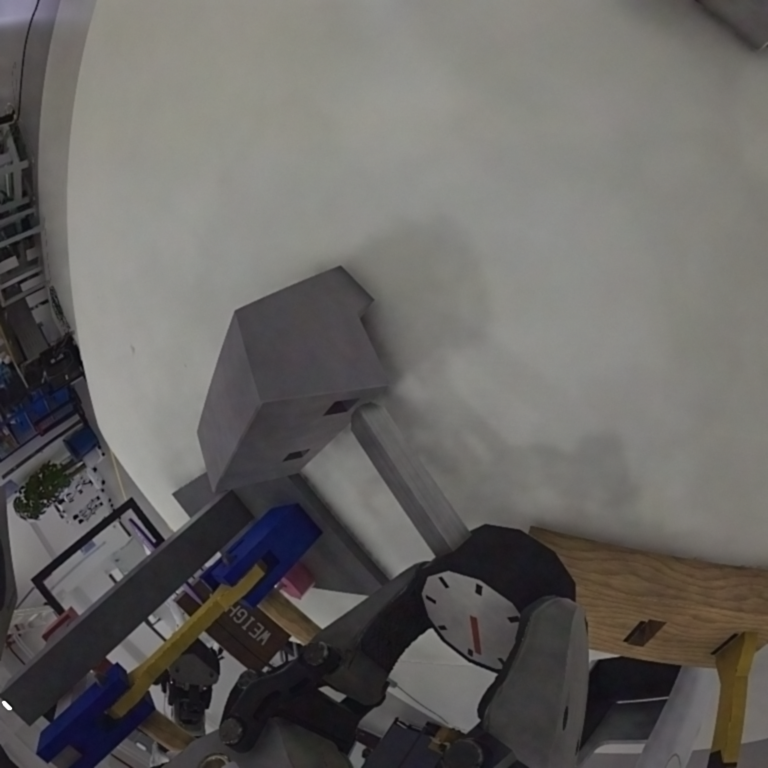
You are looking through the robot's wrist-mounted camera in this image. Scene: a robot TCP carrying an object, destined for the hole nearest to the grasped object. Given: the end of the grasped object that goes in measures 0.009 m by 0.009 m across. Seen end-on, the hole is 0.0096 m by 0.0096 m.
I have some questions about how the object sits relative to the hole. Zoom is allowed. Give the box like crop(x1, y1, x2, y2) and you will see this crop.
crop(250, 340, 430, 520)
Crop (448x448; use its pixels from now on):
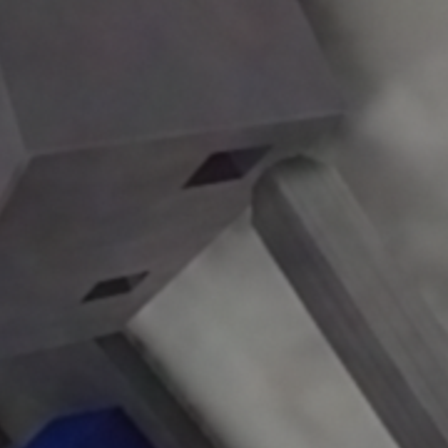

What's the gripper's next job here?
Swing the object's back end 10° left, pivoting on its leading end. Turn it 4° clockwise, as seen from its back end. Shift the object 5.2 mm left and 1.0 mm away from the camera. Then push it straight in.
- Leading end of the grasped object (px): [274, 168]
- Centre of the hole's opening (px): [227, 166]
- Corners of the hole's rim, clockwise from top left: [211, 153], [277, 143], [242, 178], [179, 189]
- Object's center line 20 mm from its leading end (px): [365, 305]
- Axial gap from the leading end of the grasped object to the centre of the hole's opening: 2.9 mm
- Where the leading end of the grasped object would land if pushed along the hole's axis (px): [265, 148]
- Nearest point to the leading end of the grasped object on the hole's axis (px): [236, 187]
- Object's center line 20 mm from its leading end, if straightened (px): [339, 318]
